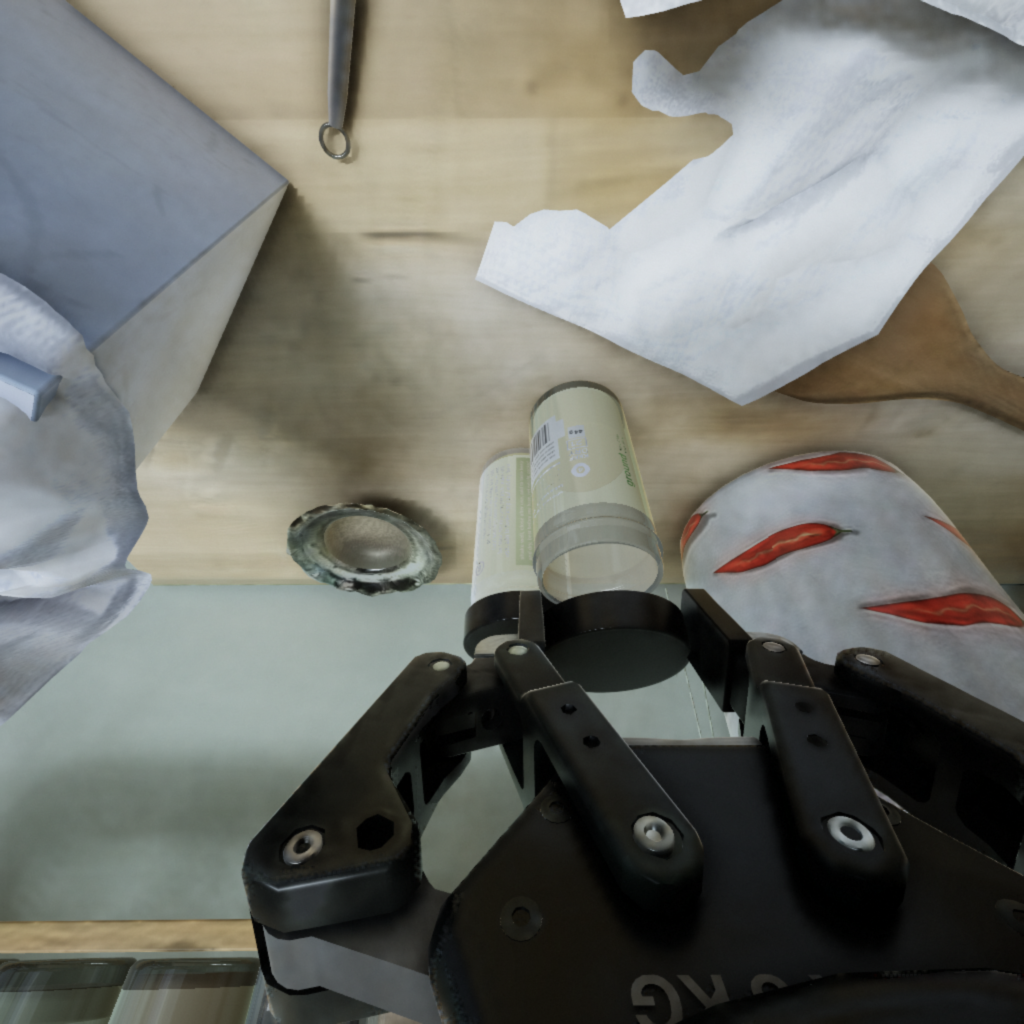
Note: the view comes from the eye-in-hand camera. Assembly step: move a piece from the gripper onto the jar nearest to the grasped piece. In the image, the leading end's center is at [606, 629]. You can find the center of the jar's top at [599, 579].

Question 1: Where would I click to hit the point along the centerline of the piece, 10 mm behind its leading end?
[611, 656]
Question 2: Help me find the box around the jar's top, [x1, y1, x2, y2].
[536, 540, 664, 612]
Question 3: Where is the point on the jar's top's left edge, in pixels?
[537, 587]
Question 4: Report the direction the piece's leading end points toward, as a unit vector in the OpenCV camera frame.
[-0.01, -0.75, 0.66]
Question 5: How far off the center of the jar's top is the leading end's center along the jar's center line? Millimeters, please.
18 mm
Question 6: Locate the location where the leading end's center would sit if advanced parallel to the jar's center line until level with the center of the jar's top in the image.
[600, 585]
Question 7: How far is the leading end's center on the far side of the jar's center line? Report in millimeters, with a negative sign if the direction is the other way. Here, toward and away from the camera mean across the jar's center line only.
4
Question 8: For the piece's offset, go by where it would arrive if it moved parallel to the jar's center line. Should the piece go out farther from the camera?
No
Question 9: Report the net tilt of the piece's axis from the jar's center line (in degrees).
1 degree
